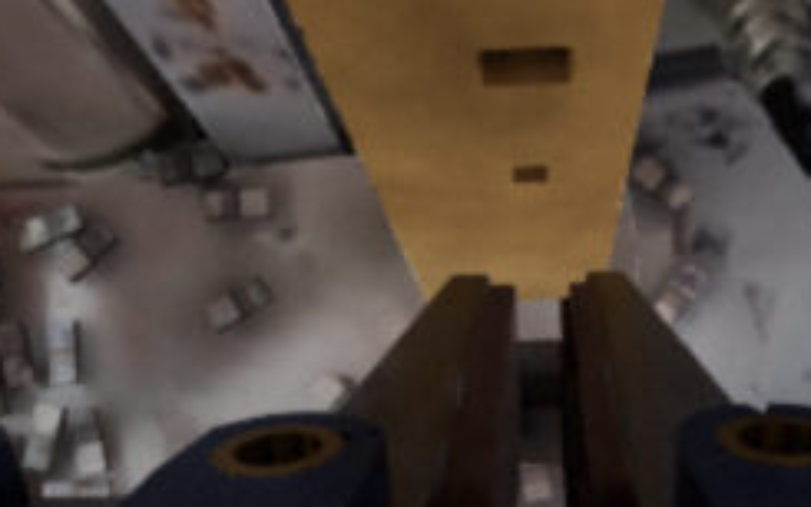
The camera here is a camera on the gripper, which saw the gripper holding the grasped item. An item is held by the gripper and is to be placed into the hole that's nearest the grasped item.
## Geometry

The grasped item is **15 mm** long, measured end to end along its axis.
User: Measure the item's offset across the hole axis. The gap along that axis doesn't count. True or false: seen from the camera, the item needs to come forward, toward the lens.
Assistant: True

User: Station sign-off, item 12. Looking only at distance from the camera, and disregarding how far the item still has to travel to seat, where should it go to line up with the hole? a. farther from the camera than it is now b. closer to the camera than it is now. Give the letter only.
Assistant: b

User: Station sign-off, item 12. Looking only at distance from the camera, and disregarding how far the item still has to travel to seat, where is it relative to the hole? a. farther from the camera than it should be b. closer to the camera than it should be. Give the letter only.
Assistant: a

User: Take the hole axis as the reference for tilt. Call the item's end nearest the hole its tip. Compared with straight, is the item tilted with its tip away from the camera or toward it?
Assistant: It's tilted with its tip toward the camera.

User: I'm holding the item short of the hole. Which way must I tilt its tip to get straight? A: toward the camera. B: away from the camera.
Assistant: B
